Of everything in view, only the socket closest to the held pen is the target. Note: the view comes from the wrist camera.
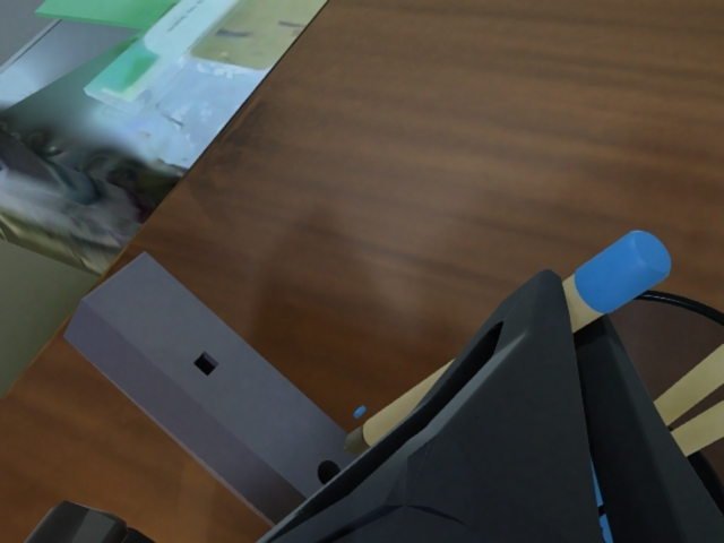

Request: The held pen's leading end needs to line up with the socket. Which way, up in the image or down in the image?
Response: down
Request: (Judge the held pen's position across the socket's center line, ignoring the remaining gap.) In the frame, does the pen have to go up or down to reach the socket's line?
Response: It has to go down in the frame.
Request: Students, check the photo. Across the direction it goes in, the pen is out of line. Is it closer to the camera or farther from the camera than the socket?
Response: Closer
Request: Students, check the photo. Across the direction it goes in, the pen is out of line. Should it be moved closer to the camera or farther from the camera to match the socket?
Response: Farther
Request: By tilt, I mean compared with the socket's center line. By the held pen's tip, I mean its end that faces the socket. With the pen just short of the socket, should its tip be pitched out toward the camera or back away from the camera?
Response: Out toward the camera
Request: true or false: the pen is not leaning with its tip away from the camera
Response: false
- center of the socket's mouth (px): (329, 473)
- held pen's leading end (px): (344, 450)
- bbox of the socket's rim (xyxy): [317, 460, 341, 487]
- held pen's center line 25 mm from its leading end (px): (385, 423)
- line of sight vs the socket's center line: 34°
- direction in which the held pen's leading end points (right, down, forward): [-0.45, 0.49, 0.75]
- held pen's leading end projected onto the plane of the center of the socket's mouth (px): (314, 470)
